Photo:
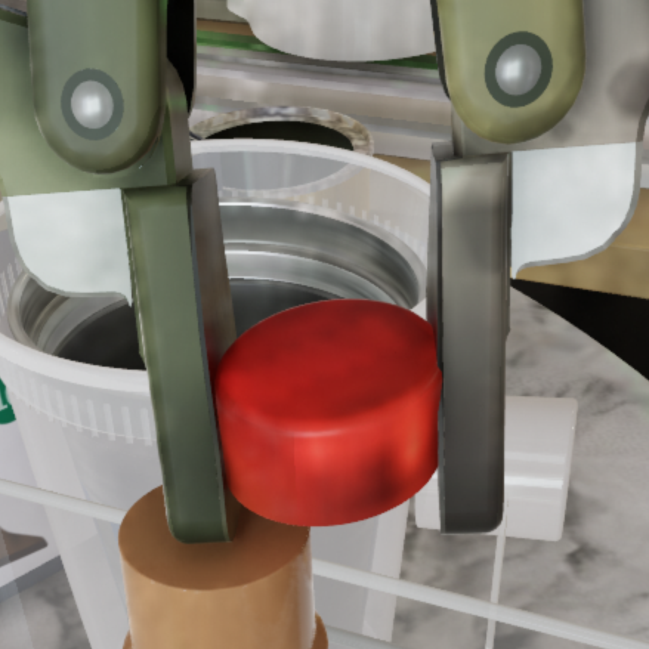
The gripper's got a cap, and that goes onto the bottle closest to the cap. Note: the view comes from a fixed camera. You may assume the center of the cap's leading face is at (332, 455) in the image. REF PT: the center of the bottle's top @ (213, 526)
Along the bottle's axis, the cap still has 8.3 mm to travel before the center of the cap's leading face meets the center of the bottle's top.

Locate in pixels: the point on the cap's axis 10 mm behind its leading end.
(324, 375)

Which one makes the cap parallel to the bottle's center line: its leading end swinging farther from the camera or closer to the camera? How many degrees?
0°

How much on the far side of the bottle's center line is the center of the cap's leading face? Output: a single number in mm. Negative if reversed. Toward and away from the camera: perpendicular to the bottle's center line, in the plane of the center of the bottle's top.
1

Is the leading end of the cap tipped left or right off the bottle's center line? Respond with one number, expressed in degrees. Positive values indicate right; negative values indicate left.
4

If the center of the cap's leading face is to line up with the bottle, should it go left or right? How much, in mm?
14 mm left

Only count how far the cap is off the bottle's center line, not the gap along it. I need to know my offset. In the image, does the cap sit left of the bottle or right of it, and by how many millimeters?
Right of it, 14 mm

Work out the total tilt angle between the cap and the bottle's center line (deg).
4
